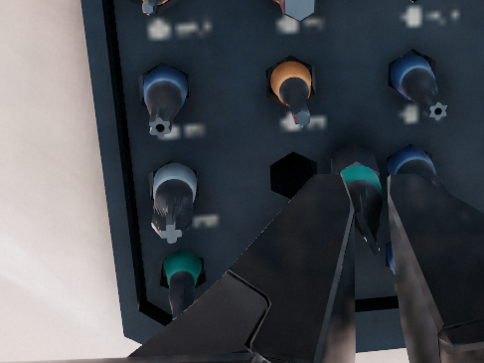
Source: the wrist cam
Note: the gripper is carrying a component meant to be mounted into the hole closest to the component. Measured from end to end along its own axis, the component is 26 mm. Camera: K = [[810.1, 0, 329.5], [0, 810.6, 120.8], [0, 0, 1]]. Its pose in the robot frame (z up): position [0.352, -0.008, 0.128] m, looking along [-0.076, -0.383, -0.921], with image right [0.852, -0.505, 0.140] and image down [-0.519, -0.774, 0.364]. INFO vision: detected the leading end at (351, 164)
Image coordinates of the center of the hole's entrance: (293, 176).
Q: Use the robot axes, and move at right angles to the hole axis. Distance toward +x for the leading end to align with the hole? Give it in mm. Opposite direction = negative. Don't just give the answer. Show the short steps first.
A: Move to the right ≈ -8.9 mm, along [0.97, -0.26, 0.00]
Move further from the camera ≈ -0.3 mm, along [-0.26, -0.97, 0.00]
x: -8.9 × 0.97 + -0.3 × -0.26 = -8.6 mm
Final answer: -8.6
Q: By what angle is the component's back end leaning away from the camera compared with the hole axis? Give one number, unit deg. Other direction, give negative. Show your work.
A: If it were straight, the component would be seen about 26° from end-on
It's seen about 19° from end-on
Its back end leans 26 - 19 = 7° nearer to the camera, so its leading end points further from the camera
Final answer: -7
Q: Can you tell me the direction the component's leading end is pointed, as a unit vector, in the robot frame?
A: [0.03, -0.13, -0.99]
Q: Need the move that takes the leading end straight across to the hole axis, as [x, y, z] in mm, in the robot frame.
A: [-8.5, 2.6, 0.0]
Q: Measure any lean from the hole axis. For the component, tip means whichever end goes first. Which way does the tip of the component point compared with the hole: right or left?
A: Right
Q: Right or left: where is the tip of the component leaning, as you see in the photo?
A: right
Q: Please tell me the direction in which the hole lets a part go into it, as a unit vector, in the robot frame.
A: [0.00, 0.00, -1.00]
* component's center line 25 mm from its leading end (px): (367, 231)
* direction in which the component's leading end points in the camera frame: [-0.05, -0.27, 0.96]
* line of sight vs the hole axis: 26 degrees
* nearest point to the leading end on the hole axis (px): (294, 180)
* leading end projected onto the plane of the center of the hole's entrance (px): (350, 160)
